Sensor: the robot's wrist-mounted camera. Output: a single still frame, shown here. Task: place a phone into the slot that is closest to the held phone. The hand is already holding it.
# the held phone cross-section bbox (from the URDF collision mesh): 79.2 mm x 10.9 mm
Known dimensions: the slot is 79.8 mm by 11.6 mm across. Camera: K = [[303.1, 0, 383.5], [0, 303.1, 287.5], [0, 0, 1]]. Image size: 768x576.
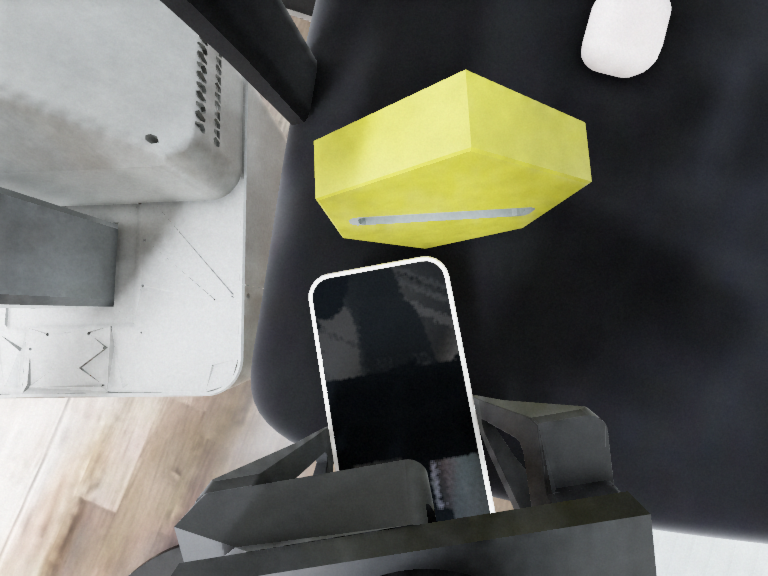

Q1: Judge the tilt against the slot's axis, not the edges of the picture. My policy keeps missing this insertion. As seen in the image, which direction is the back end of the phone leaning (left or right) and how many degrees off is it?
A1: Right, 7.2 degrees
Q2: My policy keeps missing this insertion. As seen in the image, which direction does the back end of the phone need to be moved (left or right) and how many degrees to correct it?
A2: Left, 7.2 degrees
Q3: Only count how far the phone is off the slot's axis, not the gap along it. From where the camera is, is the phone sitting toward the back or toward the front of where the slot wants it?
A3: back
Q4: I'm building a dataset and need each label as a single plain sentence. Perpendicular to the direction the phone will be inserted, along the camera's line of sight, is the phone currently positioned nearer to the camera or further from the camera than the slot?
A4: It is positioned further from the camera.
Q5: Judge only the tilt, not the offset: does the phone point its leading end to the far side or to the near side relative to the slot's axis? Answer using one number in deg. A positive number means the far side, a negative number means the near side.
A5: -0.7
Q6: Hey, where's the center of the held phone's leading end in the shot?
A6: [374, 265]
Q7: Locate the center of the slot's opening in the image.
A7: [440, 216]
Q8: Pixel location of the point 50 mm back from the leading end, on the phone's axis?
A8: [390, 354]
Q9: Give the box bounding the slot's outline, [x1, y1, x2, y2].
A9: [359, 208, 525, 224]
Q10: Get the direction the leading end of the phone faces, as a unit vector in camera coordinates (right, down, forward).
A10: [-0.17, -0.98, 0.08]
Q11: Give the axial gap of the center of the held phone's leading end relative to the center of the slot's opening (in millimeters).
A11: 18.3 mm
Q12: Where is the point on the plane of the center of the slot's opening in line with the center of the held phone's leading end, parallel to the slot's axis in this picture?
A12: [373, 234]
